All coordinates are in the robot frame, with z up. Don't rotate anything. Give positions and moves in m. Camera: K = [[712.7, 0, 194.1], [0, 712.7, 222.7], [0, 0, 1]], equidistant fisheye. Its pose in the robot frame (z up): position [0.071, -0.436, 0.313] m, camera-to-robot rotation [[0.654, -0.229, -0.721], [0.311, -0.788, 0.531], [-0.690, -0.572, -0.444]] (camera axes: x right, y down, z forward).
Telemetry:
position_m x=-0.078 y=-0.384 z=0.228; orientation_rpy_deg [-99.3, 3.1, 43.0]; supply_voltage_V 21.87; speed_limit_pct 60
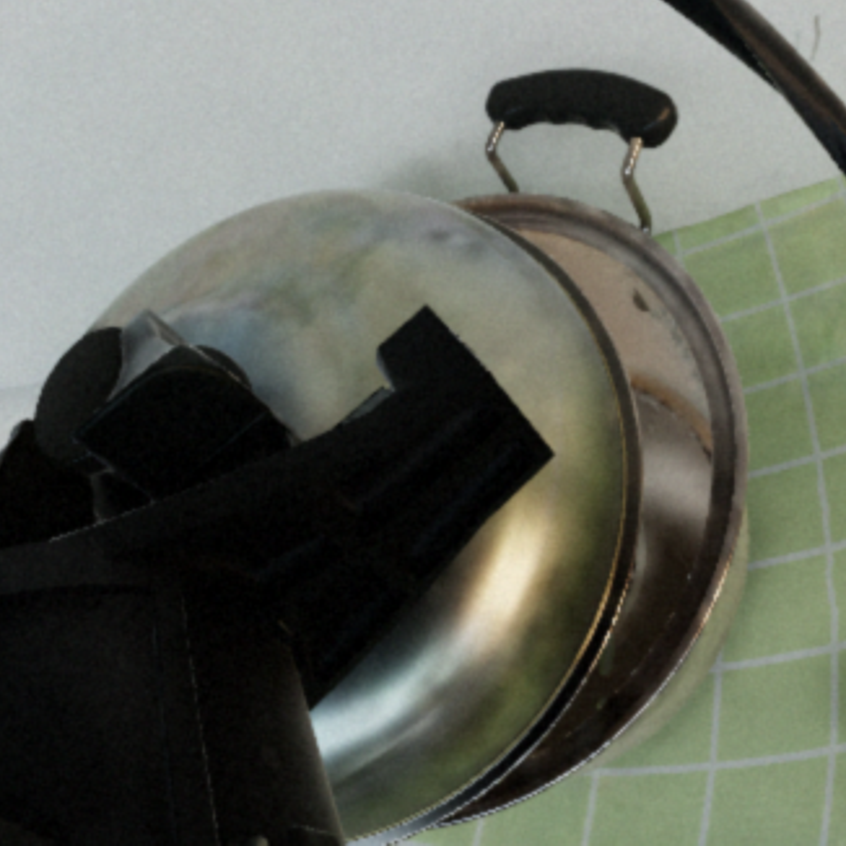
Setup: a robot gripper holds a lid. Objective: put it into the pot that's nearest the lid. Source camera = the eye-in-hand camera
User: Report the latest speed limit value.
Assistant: 60%
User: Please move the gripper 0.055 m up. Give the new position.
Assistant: x=-0.078 y=-0.384 z=0.283
